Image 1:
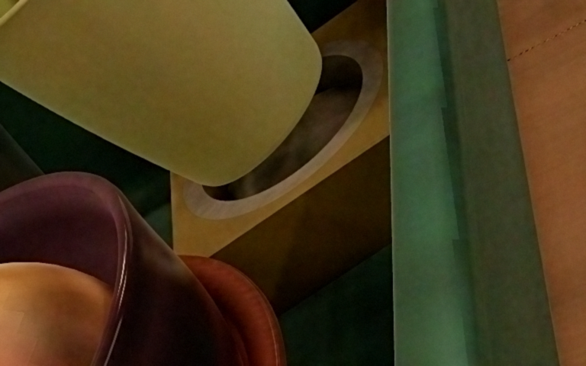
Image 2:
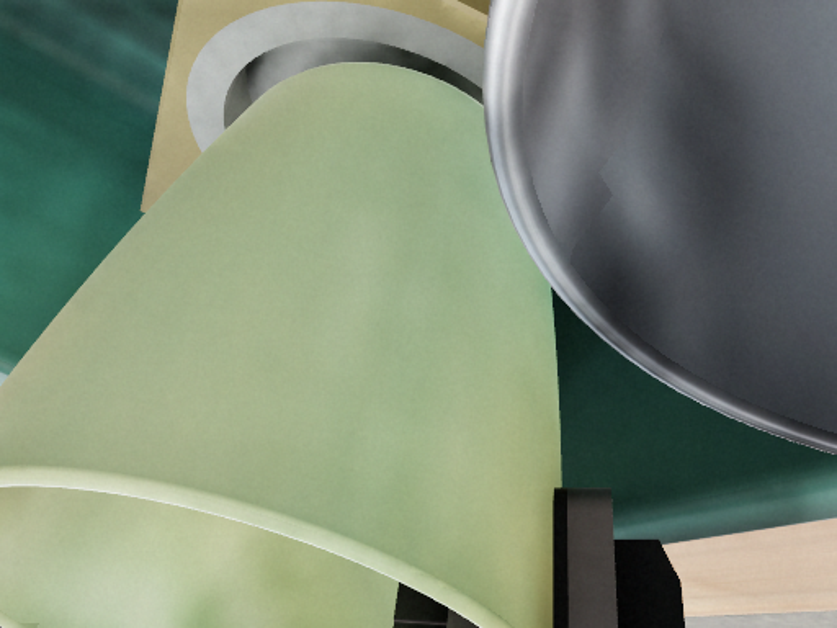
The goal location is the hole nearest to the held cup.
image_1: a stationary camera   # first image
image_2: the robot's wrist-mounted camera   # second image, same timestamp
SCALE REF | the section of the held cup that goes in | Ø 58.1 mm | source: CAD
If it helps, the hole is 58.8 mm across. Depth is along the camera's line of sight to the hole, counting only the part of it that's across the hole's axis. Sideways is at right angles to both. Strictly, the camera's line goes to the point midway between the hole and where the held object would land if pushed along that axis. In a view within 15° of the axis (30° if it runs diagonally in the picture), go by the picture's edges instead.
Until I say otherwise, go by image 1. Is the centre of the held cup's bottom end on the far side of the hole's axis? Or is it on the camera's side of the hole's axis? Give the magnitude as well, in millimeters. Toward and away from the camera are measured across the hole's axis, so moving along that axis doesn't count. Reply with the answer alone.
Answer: far side, 3 mm
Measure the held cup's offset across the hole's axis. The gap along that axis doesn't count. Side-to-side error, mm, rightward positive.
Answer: -3 mm
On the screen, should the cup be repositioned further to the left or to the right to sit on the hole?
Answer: It should be repositioned further to the right.
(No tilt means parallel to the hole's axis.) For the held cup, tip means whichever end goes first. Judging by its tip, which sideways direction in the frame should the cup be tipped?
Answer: Left
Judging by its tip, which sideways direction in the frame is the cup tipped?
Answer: Right
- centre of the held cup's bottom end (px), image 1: (259, 115)
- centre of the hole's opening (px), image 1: (279, 125)
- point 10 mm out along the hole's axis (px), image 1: (259, 102)
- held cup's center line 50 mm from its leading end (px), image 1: (132, 8)
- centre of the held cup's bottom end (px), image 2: (388, 184)
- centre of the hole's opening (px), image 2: (379, 165)
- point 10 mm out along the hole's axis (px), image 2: (364, 208)
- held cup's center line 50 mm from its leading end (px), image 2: (307, 423)
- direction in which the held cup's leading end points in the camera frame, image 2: [0.21, -0.76, 0.61]
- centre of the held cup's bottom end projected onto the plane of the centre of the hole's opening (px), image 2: (396, 161)
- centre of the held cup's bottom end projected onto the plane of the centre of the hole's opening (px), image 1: (270, 128)
